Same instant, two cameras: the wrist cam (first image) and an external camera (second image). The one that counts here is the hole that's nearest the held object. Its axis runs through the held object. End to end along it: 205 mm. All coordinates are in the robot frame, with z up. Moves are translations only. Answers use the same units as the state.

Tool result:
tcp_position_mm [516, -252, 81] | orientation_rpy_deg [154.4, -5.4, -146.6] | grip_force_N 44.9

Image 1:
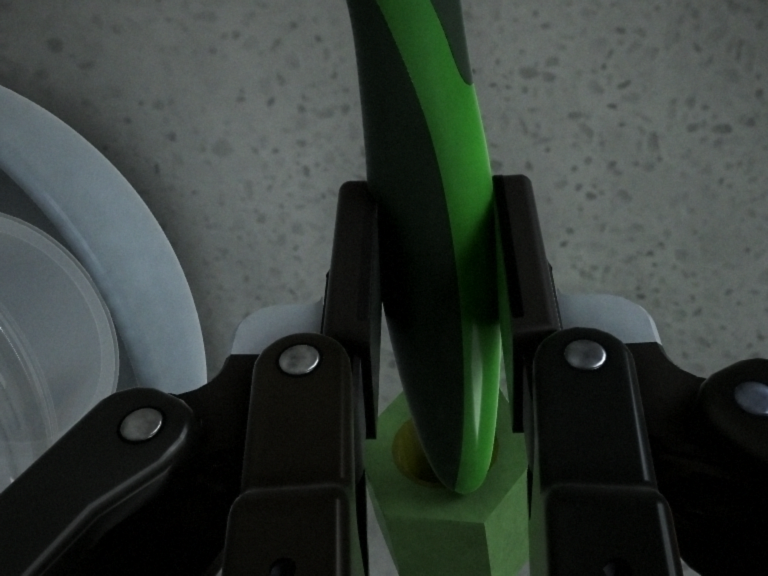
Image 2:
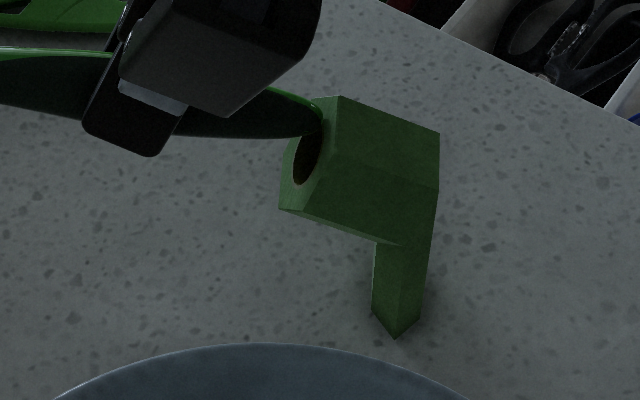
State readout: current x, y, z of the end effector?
[516, -252, 81]
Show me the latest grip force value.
44.9 N
